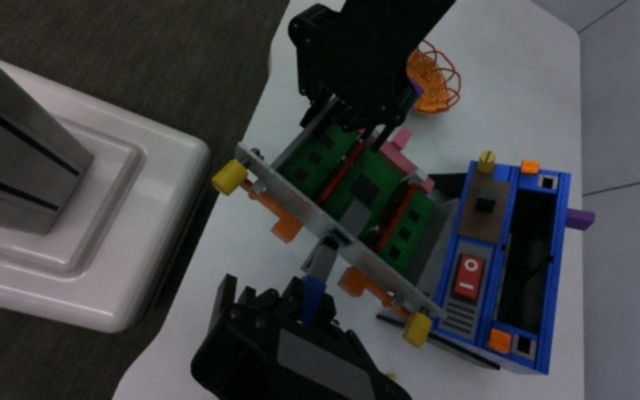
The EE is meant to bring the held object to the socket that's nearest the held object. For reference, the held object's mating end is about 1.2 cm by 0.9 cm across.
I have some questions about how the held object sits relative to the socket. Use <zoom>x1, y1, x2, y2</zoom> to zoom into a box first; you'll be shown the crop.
<zoom>260, 190, 390, 320</zoom>
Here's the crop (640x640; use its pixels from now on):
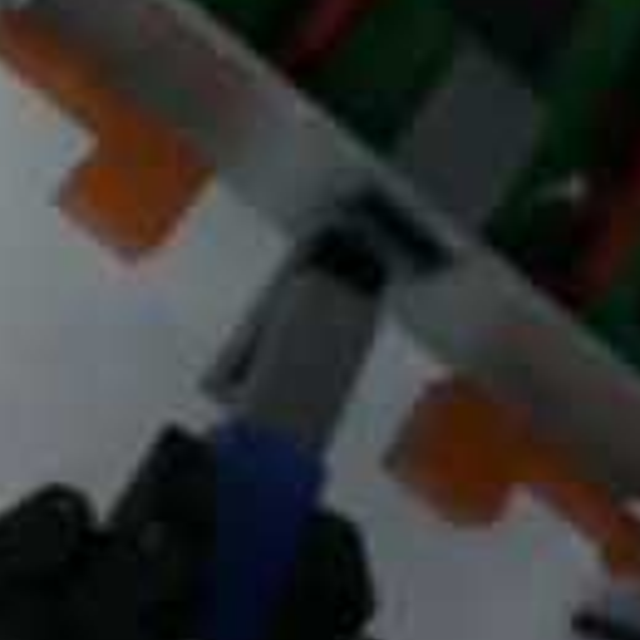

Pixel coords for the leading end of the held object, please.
(339, 289)

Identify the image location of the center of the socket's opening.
(395, 234)

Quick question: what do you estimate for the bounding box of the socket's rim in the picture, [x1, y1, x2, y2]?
[346, 197, 446, 269]

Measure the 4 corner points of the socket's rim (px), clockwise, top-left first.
(346, 212), (374, 197), (446, 257), (415, 269)

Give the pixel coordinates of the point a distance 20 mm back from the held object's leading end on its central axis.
(279, 424)

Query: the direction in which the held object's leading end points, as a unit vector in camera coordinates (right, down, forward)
[0.41, -0.80, 0.43]

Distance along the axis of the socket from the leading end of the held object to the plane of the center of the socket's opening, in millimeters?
12.2 mm

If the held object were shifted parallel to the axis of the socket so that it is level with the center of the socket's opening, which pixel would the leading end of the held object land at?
(385, 221)

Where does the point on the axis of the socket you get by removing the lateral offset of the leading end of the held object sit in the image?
(350, 302)

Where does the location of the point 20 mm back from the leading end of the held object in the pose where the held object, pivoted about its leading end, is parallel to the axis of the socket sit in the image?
(258, 410)

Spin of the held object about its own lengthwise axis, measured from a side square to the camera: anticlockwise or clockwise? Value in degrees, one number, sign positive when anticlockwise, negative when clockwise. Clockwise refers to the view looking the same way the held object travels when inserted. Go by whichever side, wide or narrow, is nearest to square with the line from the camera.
-18

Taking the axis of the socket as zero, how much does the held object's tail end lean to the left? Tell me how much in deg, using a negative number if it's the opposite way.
-9

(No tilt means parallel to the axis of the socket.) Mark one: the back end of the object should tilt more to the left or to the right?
left

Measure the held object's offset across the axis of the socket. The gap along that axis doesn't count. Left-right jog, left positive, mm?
-2.2 mm

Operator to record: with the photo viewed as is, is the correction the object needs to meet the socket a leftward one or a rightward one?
Rightward
